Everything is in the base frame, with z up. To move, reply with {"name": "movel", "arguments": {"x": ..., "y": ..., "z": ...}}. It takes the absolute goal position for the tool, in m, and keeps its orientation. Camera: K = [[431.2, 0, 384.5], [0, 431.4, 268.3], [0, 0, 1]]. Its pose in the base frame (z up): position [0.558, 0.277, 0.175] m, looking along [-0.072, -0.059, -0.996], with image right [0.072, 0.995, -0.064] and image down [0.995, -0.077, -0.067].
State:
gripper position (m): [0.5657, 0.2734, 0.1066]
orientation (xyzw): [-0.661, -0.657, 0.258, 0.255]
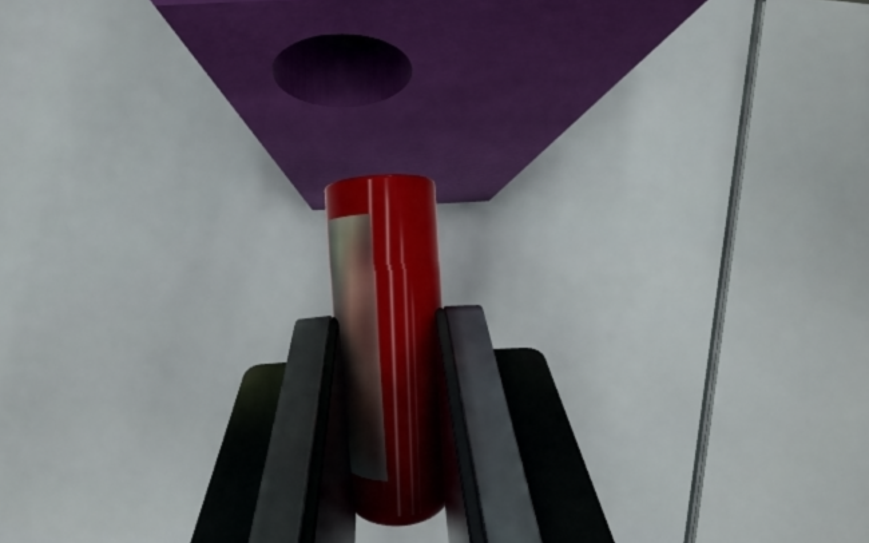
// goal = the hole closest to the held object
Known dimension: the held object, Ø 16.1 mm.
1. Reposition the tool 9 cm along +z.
{"name": "movel", "arguments": {"x": 0.5657, "y": 0.2734, "z": 0.1966}}
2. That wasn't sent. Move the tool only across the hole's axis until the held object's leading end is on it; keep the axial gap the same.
{"name": "movel", "arguments": {"x": 0.5656, "y": 0.2688, "z": 0.1066}}
